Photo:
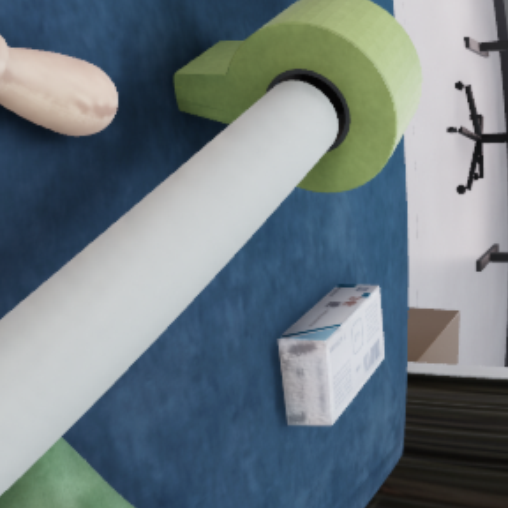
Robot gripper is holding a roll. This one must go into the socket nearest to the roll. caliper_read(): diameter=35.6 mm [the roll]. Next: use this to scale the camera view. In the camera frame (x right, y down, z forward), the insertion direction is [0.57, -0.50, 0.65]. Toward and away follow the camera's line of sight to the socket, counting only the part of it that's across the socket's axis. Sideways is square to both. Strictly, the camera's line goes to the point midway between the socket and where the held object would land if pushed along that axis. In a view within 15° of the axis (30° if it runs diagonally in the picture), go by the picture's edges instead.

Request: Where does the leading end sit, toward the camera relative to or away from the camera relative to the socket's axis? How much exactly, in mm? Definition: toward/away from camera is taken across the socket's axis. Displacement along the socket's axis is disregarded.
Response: Away, 0.9 mm
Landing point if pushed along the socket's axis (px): (305, 113)
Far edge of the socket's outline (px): (284, 136)
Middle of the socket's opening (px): (306, 112)
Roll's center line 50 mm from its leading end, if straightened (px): (248, 175)
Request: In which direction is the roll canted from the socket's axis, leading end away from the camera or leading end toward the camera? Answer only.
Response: Toward
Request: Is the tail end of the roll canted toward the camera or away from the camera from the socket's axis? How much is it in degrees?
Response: Away, 2.5°
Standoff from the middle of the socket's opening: 4.6 mm
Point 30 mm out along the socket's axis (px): (278, 144)
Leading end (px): (301, 117)
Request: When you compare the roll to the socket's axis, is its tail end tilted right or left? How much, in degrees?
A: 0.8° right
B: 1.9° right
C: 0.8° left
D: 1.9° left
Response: D
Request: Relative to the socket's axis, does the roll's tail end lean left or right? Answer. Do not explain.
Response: Left
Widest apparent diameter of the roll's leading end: 82 px
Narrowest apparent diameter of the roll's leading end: 63 px
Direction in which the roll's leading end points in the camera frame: [0.61, -0.50, 0.61]
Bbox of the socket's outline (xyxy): [269, 74, 345, 149]
